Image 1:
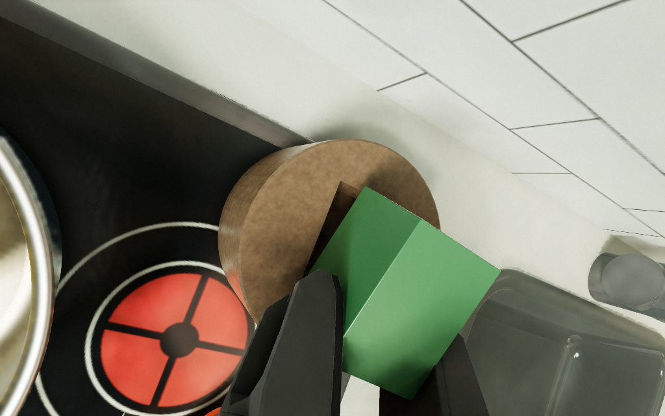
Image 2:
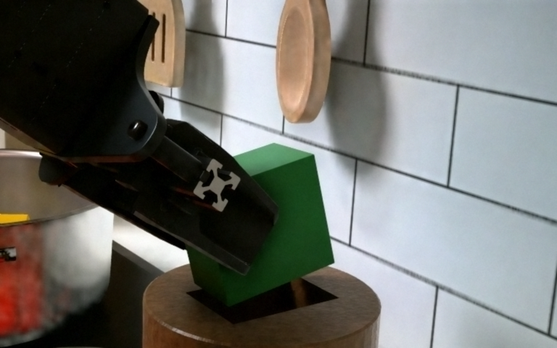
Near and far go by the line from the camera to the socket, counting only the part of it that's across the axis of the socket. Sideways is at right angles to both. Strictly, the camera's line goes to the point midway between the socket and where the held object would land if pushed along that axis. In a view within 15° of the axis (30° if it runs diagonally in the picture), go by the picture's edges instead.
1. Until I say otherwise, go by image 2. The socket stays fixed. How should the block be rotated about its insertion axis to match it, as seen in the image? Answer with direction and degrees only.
counterclockwise 7 degrees

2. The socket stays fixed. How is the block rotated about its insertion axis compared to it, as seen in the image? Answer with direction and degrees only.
clockwise 7 degrees

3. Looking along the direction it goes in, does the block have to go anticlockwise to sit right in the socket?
Yes

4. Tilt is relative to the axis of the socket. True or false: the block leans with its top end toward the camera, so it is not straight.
True

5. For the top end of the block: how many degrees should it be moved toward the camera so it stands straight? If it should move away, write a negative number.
-3°

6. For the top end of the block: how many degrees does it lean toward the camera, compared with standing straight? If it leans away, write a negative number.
+3°

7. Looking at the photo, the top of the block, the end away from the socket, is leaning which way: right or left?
left
